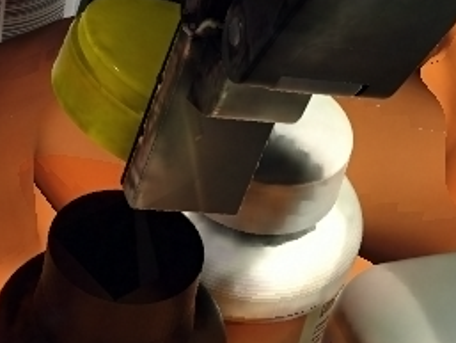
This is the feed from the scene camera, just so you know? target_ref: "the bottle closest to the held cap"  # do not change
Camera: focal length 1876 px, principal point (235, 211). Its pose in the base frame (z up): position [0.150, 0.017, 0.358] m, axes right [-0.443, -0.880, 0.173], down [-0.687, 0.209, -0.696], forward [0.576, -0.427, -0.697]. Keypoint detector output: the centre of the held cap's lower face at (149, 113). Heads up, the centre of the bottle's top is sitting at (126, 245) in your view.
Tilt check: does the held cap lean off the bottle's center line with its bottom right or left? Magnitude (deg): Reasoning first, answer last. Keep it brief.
Bottom at (149, 113)
10 mm back along its center line: (172, 71)
If it were straight, that would be at (157, 73)
The difference has a component of 14.7 px right
At about 5.45 px/mm, that's 14.7 / 5.45 = 2.7 mm
Its rear end leans asin(2.7 / 10) = 16° that way, so its bottom points left
So: left, 16°
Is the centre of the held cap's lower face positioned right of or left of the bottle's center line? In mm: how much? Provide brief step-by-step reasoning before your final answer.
Bottom at (149, 113), bottle at (126, 245)
Gap along the axis ≈ 35.2 mm
Pushed straight on, it lands at (124, 242)
Its miss has a component of 2.0 px left
Scale that way ≈ 5.01 px/mm
Offset = 2.0 / 5.01 = 0.4 mm
So: left, 0.4 mm
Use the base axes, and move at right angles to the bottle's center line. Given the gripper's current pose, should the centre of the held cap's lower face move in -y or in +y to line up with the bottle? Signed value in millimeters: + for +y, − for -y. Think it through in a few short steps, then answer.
Move right ≈ 0.4 mm, along [-0.53, -0.85, 0.00]
Move away from the camera ≈ -0.6 mm, along [0.85, -0.53, 0.00]
y: 0.4 × -0.85 + -0.6 × -0.53 = 0.0 mm
So: 0.0
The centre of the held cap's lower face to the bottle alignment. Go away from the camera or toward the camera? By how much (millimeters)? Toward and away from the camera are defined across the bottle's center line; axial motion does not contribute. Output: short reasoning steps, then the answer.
Bottom at (149, 113), bottle at (126, 245)
Gap along the axis ≈ 35.2 mm
Pushed straight on, it lands at (124, 242)
Its miss has a component of 2.2 px away from the camera
Scale that way ≈ 3.6 px/mm
Offset = 2.2 / 3.6 = 0.6 mm
So: toward, 0.6 mm
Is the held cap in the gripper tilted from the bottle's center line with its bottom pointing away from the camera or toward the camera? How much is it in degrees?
toward, 12°
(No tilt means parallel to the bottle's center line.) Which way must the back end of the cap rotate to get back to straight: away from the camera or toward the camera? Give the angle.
Toward the camera, 12°
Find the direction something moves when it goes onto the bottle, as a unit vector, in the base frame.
[0.00, 0.00, -1.00]
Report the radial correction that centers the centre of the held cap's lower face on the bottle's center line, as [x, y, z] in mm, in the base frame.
[-0.7, 0.0, 0.0]
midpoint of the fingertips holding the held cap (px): (146, 130)
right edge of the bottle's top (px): (204, 260)
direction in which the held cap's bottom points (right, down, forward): [-0.45, 0.74, 0.50]
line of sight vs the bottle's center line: 44°
